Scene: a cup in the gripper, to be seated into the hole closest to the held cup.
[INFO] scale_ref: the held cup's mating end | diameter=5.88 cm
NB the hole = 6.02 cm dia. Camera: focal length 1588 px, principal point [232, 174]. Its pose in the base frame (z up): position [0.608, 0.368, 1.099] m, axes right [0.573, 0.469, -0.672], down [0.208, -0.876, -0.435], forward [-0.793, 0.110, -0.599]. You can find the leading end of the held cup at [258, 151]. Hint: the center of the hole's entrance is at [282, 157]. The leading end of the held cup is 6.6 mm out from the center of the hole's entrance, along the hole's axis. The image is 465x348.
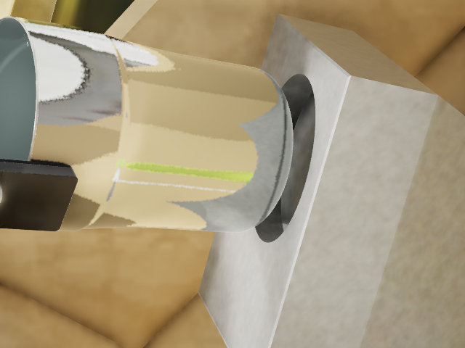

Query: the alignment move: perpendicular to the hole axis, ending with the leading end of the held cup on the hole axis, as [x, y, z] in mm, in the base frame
[7.5, -0.7, 2.8]
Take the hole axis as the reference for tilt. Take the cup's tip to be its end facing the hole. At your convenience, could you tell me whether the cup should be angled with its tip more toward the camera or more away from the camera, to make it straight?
Toward
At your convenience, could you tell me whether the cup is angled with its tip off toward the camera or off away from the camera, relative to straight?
Away
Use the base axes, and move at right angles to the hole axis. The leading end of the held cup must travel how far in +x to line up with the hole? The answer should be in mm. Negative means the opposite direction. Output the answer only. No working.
8
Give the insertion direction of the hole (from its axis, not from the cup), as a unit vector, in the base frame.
[0.35, 0.31, -0.88]
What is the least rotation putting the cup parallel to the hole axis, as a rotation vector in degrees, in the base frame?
[-3, -12, -5]
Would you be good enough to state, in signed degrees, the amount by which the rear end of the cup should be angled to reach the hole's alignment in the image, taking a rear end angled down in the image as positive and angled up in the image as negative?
-4°
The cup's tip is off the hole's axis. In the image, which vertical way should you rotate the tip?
Down
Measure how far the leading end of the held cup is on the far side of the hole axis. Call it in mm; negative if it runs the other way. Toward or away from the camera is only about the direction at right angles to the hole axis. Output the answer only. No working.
8
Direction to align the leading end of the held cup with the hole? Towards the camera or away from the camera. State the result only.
towards
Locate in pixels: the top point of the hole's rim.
[300, 73]
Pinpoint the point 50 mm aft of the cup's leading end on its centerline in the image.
[130, 136]
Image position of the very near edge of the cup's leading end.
[295, 158]
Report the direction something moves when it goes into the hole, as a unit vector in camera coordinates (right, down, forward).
[0.94, 0.19, 0.28]
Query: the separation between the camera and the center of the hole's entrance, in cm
55.4 cm
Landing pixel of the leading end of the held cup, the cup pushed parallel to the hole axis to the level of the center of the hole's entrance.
[275, 155]
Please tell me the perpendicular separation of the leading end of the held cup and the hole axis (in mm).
8 mm
